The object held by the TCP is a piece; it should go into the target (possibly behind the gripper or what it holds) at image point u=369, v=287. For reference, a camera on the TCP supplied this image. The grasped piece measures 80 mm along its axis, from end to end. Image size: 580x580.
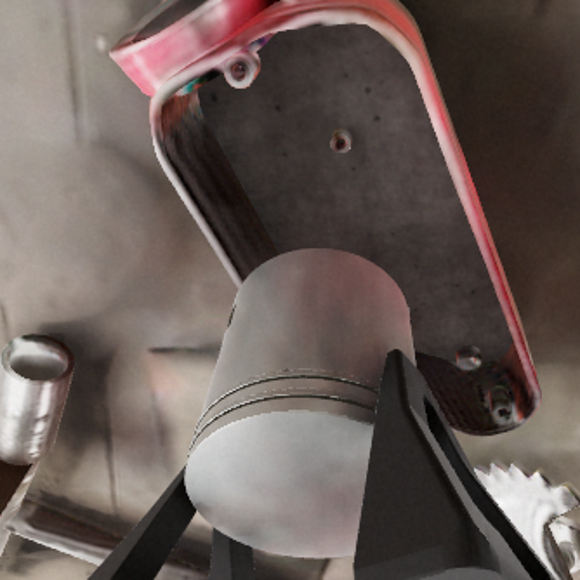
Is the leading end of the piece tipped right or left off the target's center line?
Left

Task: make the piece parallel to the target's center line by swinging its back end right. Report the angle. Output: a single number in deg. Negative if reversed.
-3

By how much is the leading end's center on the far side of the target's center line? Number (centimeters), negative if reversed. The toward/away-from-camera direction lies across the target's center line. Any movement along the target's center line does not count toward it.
1.70

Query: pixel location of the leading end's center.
[320, 324]

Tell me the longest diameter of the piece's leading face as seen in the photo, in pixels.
176 px

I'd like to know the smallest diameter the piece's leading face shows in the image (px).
137 px

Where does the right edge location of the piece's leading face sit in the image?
[407, 331]

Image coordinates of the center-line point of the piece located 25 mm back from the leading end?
[317, 370]

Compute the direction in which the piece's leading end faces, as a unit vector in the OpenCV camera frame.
[0.04, -0.61, 0.79]

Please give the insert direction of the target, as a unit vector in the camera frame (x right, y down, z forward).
[0.10, -0.61, 0.78]

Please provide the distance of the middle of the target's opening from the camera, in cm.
19.2 cm

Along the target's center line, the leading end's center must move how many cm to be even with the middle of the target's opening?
0.32 cm

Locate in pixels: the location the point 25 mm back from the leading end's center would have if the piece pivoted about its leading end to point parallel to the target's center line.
[312, 370]

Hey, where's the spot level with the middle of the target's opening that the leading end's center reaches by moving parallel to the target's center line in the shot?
[321, 318]
